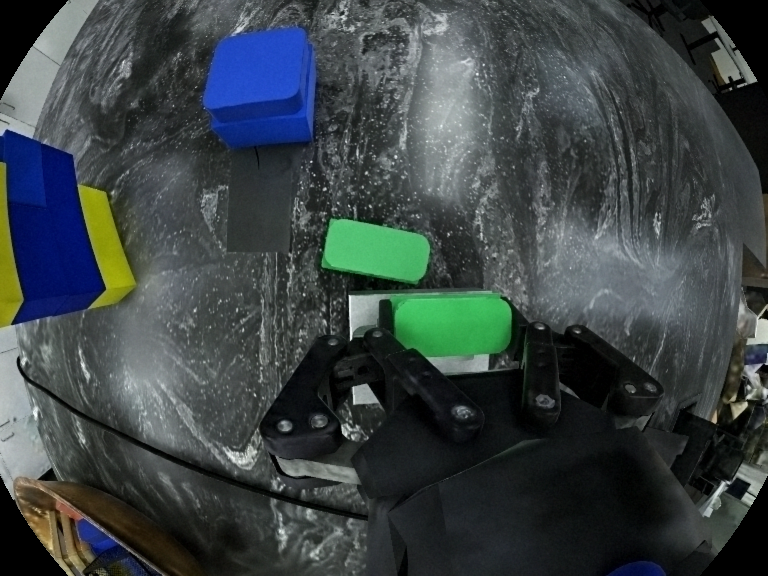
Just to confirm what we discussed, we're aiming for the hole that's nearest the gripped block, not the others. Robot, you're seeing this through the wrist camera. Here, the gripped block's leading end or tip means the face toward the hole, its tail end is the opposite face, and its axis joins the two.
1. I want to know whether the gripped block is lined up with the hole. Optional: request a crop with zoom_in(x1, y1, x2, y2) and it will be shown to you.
zoom_in(350, 220, 530, 400)
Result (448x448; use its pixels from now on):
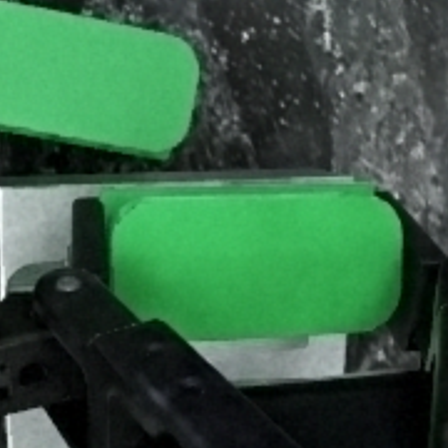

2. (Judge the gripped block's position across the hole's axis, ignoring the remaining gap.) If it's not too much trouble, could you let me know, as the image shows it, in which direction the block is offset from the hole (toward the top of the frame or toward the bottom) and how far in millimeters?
Toward the top of the frame, 14.4 mm

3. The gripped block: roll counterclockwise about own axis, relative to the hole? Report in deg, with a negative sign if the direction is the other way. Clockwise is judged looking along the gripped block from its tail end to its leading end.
0

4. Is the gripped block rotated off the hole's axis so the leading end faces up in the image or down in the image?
down

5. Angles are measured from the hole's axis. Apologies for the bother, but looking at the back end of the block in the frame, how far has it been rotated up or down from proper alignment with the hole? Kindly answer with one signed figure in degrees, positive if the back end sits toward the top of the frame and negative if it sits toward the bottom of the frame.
+5°

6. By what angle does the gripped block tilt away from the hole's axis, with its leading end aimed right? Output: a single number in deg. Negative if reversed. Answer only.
8

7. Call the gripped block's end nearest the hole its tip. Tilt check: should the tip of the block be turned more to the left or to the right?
left

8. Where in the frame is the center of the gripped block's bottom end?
(228, 248)

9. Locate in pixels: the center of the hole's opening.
(197, 299)

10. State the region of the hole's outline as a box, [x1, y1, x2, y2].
[70, 230, 313, 368]

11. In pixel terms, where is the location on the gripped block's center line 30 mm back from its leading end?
(254, 263)

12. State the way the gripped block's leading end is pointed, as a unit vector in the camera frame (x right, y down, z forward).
[0.02, 0.00, 1.00]

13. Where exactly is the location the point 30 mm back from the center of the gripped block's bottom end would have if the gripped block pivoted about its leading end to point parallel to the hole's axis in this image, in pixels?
(274, 275)
